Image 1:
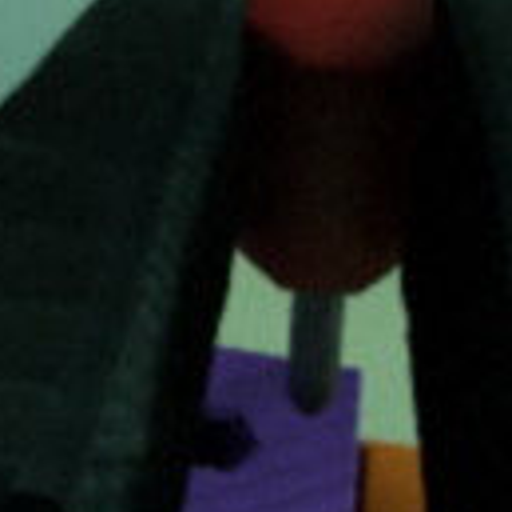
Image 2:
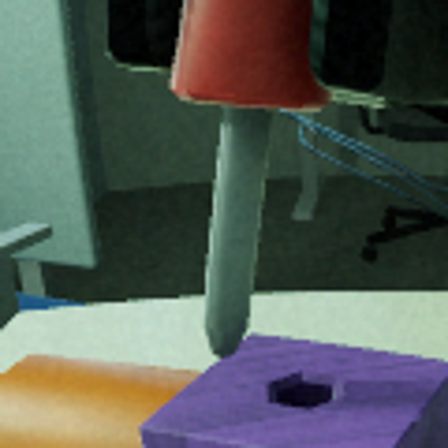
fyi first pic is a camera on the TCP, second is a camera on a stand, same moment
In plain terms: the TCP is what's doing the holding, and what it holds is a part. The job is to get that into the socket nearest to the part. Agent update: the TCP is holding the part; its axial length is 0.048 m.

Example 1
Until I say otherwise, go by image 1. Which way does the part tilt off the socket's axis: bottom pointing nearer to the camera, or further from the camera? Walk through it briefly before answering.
If it were straight, the part would be seen about 43° from end-on
It's seen about 33° from end-on
Its back end leans 43 - 33 = 10° nearer to the camera, so its bottom points further from the camera
Final answer: further
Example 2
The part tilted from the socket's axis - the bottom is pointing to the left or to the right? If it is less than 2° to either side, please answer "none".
right
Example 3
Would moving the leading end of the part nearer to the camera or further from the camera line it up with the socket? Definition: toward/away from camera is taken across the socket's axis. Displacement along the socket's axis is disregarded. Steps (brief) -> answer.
Image 1: bottom at [310, 408], socket at [209, 437]
Image 2: bottom at [222, 355], socket at [305, 389]
Let g be the gap along the axis, d the offset away from image 1's camera, and s the offset to the right in image 1
s ≈ 7.4 mm
In image 1 it looks 4.0 mm out along the axis: 0.66 g + 0.75 d - 0.03 s = 4.0
In image 2 it looks 3.9 mm out along the axis: 0.89 g - 0.39 d + 0.24 s = 3.9
Solving: g = 3.5 mm, d = 2.5 mm
Final answer: nearer
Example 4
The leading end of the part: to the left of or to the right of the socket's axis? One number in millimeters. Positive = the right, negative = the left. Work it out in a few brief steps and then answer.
Bottom at [310, 408], socket at [209, 437]
Gap along the axis ≈ 3.5 mm
Pushed straight in, it lands at [303, 435]
Its miss has a component of 91.2 px to the right
Scale that way ≈ 12.36 px/mm
Offset = 91.2 / 12.36 = 7.4 mm
Final answer: 7.4
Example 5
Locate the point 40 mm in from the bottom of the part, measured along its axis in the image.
[334, 79]
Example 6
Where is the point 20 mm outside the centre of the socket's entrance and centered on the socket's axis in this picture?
[245, 266]
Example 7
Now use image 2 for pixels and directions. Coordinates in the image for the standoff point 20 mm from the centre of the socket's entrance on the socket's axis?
[293, 186]
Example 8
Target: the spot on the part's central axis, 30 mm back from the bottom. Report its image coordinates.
[259, 38]
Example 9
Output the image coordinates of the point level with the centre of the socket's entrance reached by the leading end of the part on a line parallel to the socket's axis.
[226, 387]
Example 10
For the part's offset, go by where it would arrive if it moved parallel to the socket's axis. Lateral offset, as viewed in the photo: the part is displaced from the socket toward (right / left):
Left
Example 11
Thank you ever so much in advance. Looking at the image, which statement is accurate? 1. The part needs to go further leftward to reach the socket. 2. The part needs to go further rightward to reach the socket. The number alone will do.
2
